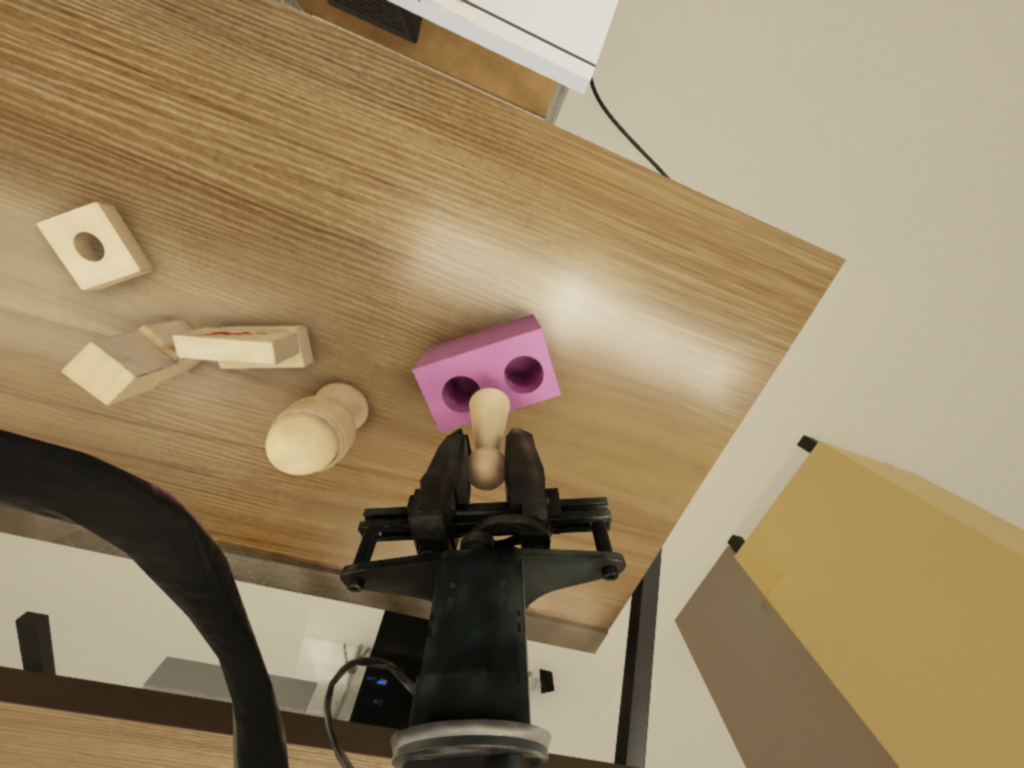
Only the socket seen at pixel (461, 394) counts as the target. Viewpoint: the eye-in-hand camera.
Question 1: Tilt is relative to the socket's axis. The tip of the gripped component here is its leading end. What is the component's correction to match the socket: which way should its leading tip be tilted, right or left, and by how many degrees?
Right, 2 degrees
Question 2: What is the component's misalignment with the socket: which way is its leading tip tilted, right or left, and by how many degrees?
Left, 2 degrees
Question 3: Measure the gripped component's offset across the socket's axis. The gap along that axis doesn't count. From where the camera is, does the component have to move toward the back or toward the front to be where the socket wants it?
back
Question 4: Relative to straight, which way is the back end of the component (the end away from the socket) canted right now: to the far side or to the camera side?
Far side
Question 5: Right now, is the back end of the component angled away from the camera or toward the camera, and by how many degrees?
Away from the camera, 14 degrees
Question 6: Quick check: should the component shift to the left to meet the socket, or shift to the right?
It should shift to the left.
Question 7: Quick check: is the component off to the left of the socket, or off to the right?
It's off to the right.
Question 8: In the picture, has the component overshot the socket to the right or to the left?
It has overshot to the right.
